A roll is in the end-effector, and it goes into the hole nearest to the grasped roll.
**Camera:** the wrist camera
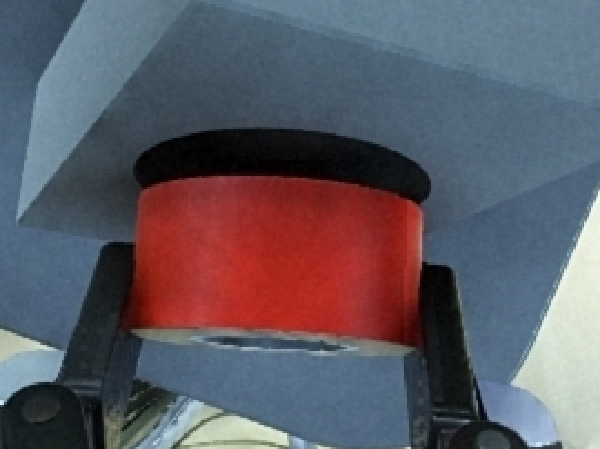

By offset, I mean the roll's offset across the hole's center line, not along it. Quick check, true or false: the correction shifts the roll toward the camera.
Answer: True
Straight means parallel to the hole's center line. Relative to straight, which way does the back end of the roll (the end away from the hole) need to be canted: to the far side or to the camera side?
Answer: Camera side
